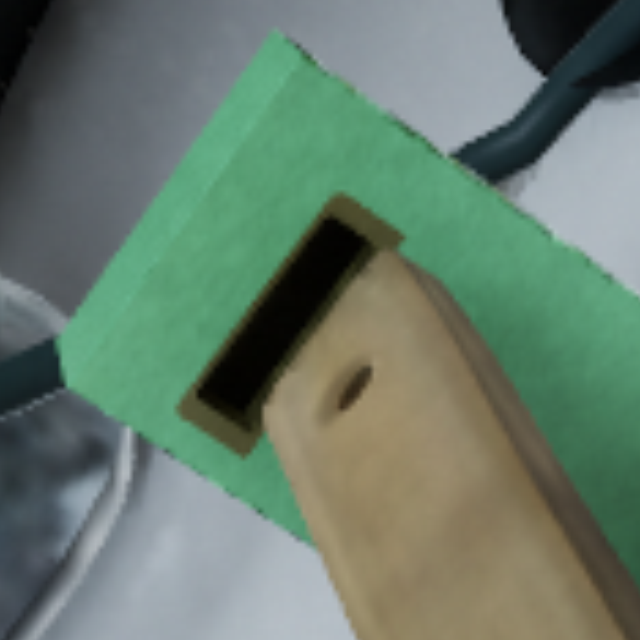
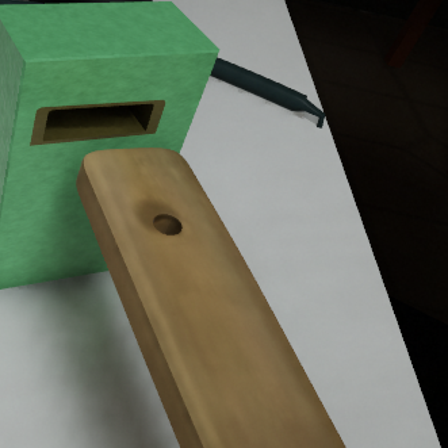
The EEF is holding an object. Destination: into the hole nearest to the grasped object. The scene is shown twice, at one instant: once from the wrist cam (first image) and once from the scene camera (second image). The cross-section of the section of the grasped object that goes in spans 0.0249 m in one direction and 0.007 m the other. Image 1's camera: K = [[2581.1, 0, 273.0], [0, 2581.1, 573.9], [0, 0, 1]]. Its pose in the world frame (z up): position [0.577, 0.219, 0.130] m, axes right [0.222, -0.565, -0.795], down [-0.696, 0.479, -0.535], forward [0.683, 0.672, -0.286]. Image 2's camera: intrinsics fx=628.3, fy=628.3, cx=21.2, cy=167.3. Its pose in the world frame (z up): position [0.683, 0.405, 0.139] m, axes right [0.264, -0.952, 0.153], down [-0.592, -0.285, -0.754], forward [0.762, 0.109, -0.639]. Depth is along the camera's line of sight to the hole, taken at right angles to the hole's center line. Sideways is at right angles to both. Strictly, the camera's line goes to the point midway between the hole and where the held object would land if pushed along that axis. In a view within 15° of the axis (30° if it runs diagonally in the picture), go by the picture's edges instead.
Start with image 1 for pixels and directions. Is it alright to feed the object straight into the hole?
Not yet. Swing the object's rear end 6° up in the image, pivoting on its leading end. Shift the object 5 mm left. Then slide it straight in.
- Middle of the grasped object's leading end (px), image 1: (341, 337)
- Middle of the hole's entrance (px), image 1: (288, 324)
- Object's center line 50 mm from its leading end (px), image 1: (429, 505)
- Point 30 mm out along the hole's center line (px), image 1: (326, 387)
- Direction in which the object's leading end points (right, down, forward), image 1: [-0.15, -0.41, 0.90]
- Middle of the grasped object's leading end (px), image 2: (124, 157)
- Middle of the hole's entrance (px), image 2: (99, 121)
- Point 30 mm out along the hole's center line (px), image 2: (159, 213)
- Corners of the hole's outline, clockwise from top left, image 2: (48, 110), (155, 101), (145, 131), (42, 141)
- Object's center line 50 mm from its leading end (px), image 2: (223, 361)
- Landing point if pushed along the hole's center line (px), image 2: (108, 132)
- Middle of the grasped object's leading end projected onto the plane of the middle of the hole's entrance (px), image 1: (329, 319)
